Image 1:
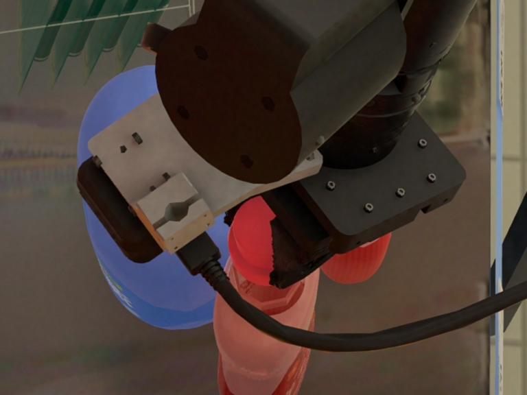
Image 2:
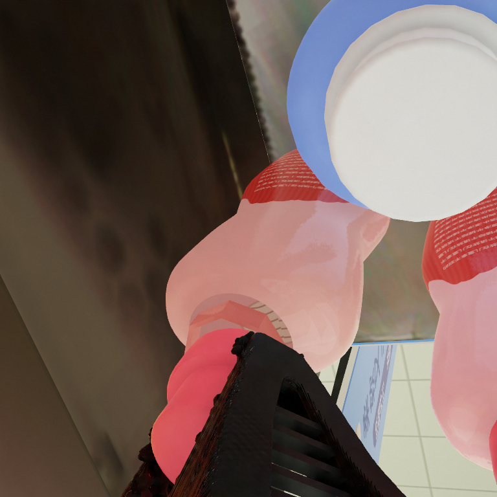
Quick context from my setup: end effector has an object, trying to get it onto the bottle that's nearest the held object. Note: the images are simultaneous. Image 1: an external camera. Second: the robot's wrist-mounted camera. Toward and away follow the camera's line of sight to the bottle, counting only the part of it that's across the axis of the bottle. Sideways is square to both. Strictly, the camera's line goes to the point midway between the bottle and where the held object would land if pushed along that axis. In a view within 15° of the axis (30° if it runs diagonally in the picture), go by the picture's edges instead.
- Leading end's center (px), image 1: (270, 246)
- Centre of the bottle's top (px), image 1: (266, 273)
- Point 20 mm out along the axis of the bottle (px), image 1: (266, 259)
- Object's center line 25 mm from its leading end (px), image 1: (265, 226)
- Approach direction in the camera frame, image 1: [0.00, 0.34, 0.94]
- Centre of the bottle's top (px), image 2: (229, 357)
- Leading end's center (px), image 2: (243, 388)
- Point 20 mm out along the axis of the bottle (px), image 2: (203, 404)
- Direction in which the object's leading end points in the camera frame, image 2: [0.30, -0.33, 0.89]
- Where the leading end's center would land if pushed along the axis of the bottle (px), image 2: (256, 360)
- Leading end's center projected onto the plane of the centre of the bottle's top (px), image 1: (270, 255)
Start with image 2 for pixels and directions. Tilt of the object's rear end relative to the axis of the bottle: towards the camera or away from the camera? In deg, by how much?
Towards, 5°
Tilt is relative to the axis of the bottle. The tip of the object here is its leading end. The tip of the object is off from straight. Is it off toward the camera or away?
away
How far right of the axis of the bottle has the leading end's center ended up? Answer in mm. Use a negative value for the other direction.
7.3
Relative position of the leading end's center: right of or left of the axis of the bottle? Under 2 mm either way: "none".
Right
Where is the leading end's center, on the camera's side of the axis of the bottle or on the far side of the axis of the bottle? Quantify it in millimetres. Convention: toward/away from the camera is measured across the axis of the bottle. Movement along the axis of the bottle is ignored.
Camera's side, 4.2 mm
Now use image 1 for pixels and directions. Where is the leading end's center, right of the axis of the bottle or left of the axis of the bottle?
Right
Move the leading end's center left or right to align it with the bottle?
Left
